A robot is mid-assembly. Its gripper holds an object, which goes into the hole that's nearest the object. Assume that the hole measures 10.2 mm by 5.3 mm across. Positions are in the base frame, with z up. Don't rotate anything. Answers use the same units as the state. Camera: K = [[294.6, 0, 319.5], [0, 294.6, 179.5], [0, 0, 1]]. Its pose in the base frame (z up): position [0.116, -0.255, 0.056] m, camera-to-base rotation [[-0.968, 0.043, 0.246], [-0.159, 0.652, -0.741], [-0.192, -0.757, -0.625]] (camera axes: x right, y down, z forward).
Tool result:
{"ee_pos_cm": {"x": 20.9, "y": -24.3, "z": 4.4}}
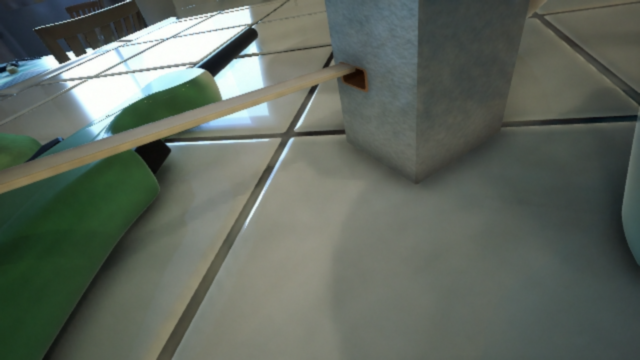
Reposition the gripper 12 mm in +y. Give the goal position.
{"x": 20.9, "y": -23.1, "z": 4.4}
